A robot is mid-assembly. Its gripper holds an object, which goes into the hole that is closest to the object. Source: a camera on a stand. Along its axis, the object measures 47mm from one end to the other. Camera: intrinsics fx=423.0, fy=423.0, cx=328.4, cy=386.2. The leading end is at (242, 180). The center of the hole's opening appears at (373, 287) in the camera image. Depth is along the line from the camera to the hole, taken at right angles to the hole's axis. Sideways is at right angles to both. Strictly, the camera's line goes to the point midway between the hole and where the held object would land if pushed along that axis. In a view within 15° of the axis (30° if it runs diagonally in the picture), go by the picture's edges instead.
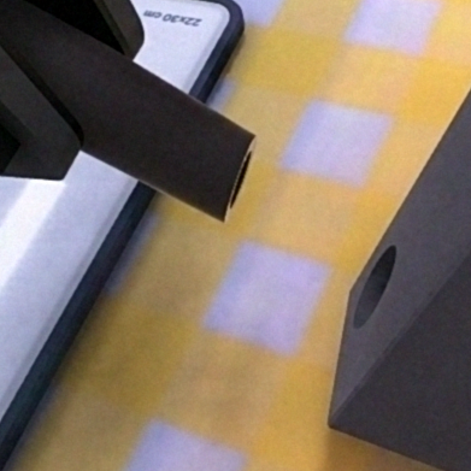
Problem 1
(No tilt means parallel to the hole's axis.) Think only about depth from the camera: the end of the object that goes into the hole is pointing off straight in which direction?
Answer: Away from the camera

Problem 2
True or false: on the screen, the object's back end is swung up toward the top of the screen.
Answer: True

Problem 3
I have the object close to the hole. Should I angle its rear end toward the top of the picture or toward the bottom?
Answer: Bottom
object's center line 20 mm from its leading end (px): (121, 115)
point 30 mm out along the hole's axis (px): (215, 213)
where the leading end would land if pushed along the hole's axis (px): (387, 252)
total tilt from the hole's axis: 5 degrees
